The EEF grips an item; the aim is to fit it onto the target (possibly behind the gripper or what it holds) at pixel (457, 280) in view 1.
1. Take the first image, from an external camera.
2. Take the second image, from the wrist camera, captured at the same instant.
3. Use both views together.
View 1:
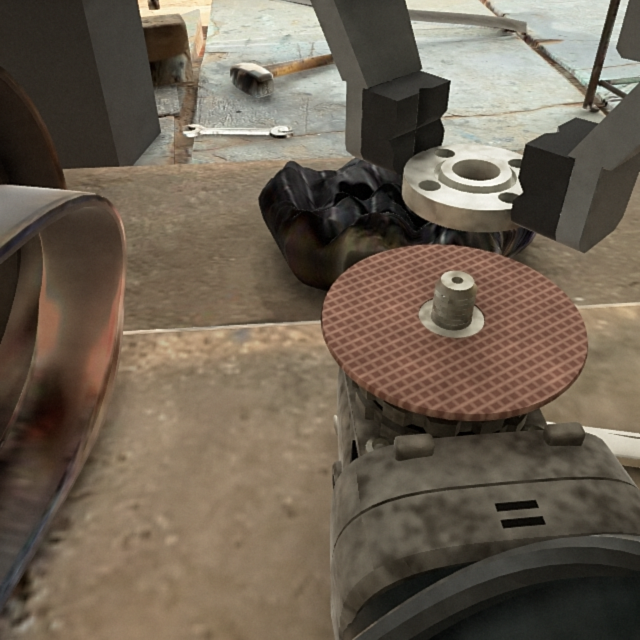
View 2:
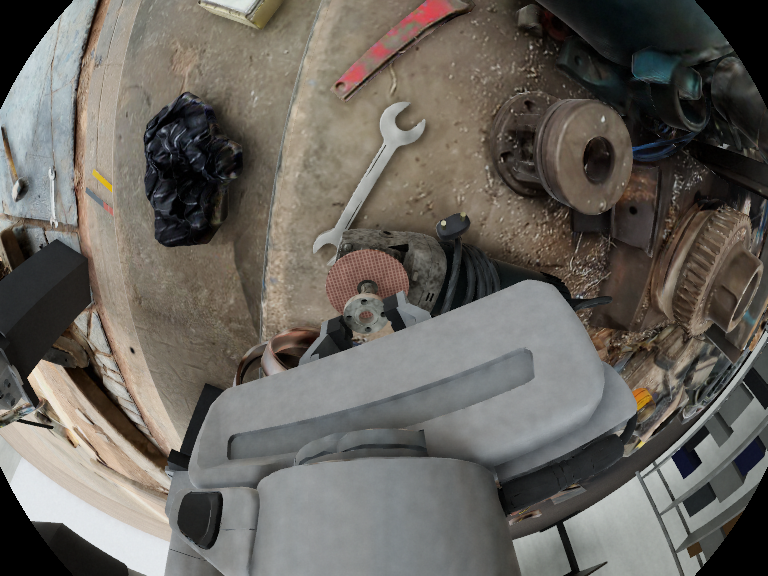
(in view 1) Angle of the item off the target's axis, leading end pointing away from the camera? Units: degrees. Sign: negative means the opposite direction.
0
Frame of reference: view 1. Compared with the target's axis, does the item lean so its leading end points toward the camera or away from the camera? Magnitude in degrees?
0 deg
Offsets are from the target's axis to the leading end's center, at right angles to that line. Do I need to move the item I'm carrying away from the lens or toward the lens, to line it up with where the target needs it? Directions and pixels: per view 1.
I need to move it toward the lens.
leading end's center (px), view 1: [472, 195]
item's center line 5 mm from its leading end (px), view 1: [475, 174]
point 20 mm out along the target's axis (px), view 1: [470, 204]
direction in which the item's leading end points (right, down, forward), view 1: [0.01, 0.77, 0.64]
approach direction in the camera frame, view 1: [0.01, 0.77, 0.64]
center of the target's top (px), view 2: [368, 296]
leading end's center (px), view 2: [366, 311]
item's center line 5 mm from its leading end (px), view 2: [366, 316]
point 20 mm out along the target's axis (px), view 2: [369, 313]
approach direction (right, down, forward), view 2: [-0.08, -0.52, 0.85]
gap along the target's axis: 20.7 mm
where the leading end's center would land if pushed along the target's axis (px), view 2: [365, 294]
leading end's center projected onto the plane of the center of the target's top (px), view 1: [458, 274]
